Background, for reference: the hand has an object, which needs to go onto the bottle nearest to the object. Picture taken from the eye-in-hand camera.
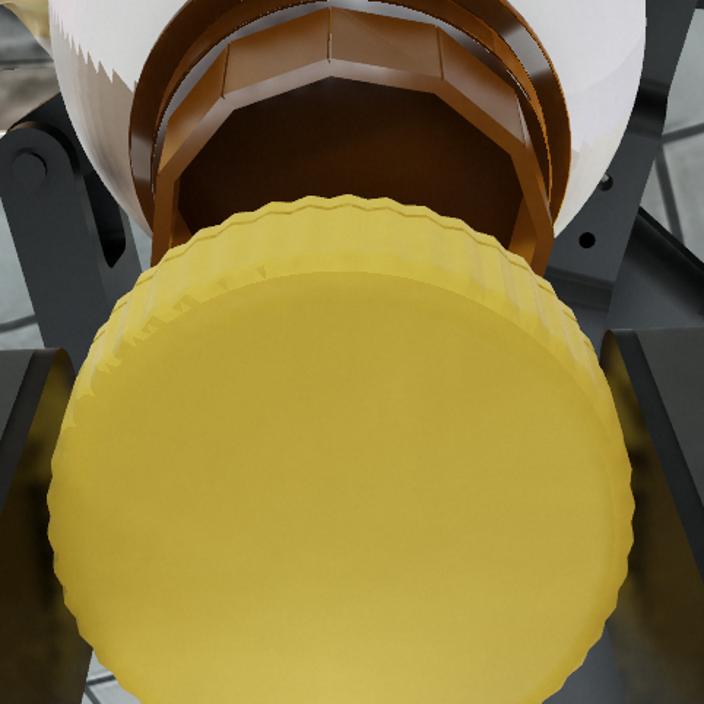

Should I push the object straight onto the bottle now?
Not yet. Tilt the object's tail end 16° further from the camera, pivoting on its leading end. Move the object 3.2 mm nearer to the camera. Then push it straight on.
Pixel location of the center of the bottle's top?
(352, 252)
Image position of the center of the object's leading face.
(345, 461)
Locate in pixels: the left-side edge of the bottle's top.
(148, 250)
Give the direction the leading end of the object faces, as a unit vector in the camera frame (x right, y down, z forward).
[-0.06, -0.45, 0.89]
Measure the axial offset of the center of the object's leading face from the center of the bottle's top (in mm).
23.4
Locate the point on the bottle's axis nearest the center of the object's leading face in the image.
(353, 427)
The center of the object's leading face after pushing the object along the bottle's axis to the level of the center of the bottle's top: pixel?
(346, 285)
